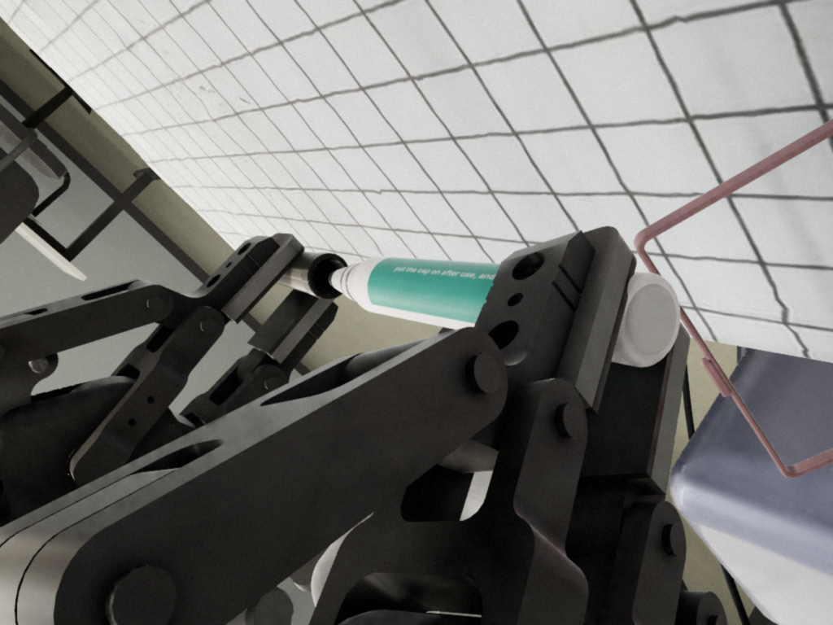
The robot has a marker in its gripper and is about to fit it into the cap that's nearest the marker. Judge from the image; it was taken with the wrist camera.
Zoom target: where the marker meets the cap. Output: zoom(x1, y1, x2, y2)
zoom(240, 200, 370, 330)
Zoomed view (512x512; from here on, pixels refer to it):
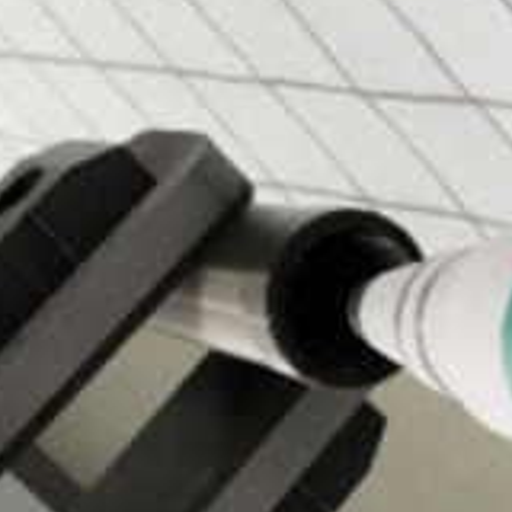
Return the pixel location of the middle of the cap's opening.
[353, 300]
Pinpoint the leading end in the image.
[355, 307]
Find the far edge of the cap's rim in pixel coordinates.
[418, 313]
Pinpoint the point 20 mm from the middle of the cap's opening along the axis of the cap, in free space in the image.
[457, 320]
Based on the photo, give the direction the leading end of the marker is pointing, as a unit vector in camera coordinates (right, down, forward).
[-0.52, -0.09, 0.85]
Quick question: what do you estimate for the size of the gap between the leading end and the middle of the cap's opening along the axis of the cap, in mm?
16.9
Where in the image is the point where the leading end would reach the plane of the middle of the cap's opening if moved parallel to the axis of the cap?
[271, 290]
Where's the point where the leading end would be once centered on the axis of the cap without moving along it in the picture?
[440, 317]
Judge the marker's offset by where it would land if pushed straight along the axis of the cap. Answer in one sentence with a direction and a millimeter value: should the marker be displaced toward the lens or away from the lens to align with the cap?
It should be displaced 7.9 mm away from the lens.
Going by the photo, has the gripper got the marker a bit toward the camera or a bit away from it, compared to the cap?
A bit toward the camera, 7.9 mm.
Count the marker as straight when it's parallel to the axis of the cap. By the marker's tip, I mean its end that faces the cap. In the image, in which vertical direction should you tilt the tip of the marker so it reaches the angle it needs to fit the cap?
Up
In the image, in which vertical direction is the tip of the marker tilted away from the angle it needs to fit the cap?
Down
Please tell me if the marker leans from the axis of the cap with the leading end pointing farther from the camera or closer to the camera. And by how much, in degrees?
0°
